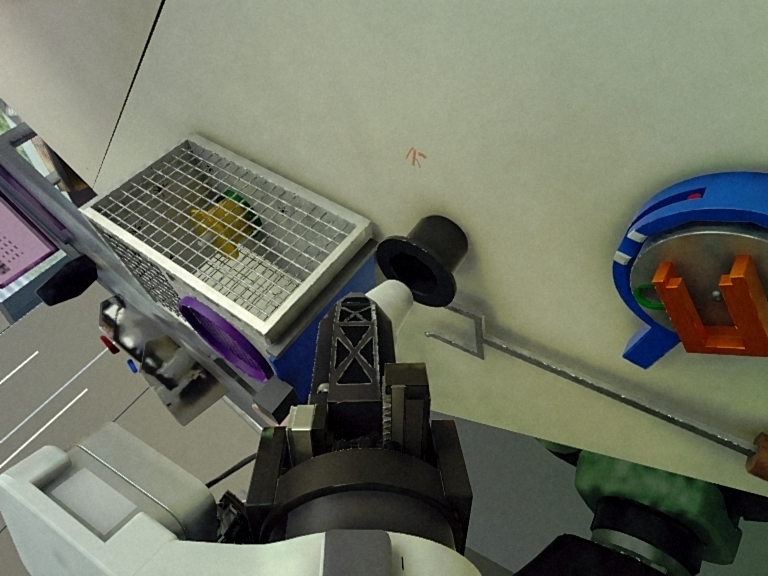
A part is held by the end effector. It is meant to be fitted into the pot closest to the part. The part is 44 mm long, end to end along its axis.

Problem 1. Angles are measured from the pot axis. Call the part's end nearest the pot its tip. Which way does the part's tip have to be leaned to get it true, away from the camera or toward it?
Toward

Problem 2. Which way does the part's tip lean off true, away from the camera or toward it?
Away

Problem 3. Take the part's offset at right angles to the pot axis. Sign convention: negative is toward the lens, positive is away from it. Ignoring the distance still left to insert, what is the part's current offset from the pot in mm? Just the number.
3

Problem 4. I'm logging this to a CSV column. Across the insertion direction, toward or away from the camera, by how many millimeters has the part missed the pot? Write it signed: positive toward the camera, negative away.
-3
